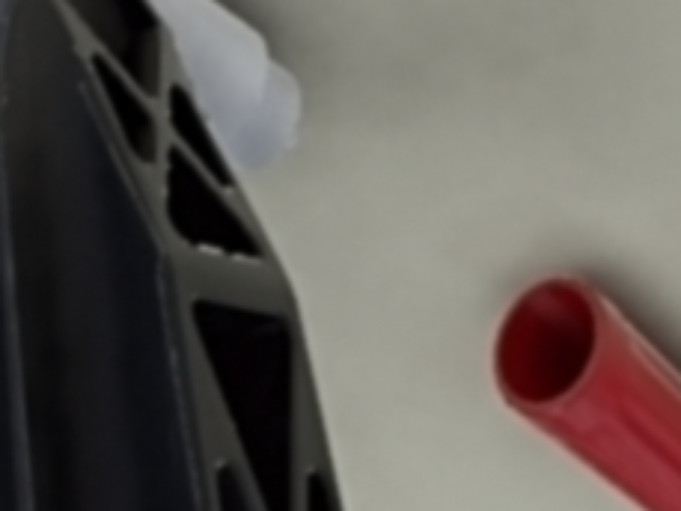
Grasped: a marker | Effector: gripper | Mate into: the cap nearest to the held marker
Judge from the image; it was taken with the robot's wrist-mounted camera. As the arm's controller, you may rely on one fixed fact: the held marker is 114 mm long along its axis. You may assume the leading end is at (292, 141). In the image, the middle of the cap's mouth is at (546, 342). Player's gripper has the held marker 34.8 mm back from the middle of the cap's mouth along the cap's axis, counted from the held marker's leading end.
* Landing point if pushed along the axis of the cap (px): (522, 342)
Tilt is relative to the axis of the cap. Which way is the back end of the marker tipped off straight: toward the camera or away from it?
The back end is tipped toward the camera.
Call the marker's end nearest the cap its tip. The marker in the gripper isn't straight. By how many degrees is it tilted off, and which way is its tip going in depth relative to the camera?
8°, tip away from the camera
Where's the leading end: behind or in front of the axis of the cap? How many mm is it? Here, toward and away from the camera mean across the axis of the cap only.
Behind, 2.9 mm
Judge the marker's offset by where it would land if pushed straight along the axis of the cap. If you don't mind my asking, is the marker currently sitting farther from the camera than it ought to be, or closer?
farther
